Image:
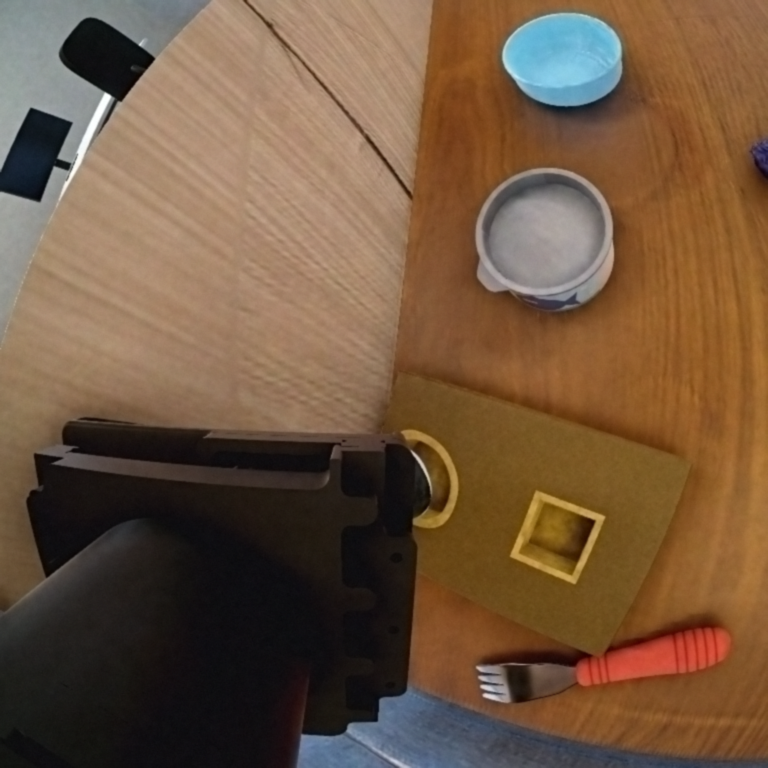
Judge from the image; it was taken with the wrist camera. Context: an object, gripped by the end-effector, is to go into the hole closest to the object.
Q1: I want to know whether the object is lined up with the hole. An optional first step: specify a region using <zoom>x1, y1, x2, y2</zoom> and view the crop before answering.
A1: <zoom>340, 390, 490, 540</zoom>
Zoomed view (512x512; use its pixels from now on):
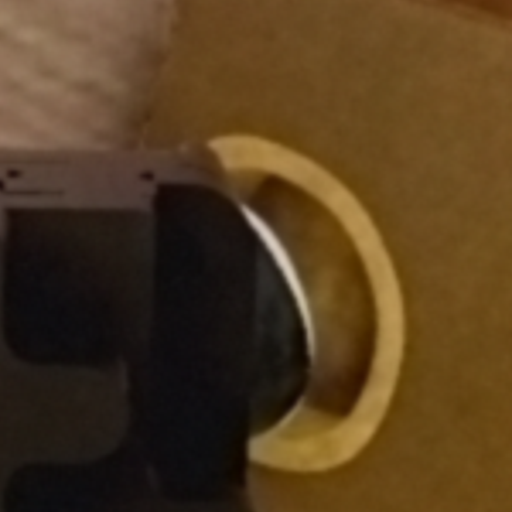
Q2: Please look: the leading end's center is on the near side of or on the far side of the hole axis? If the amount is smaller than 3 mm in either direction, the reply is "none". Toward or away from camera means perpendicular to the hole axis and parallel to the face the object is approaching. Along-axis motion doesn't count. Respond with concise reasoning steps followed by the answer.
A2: Leading end at [240, 306], hole at [267, 303]
Gap along the axis ≈ 7.2 mm
Pushed straight in, it lands at [266, 301]
Its miss has a component of 1.3 px to the far side
Scale that way ≈ 6.09 px/mm
Offset = 1.3 / 6.09 = 0.2 mm
Answer: none
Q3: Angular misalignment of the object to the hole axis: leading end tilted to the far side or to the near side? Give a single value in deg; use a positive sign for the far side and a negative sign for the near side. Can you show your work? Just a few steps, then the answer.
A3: If it were straight, the object would be seen about 31° from end-on
It's seen about 49° from end-on
Its tail end leans 49 - 31 = 18° to the far side, so its leading end points to the near side
Answer: -18
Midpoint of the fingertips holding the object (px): [113, 337]
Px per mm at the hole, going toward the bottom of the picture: 6.9
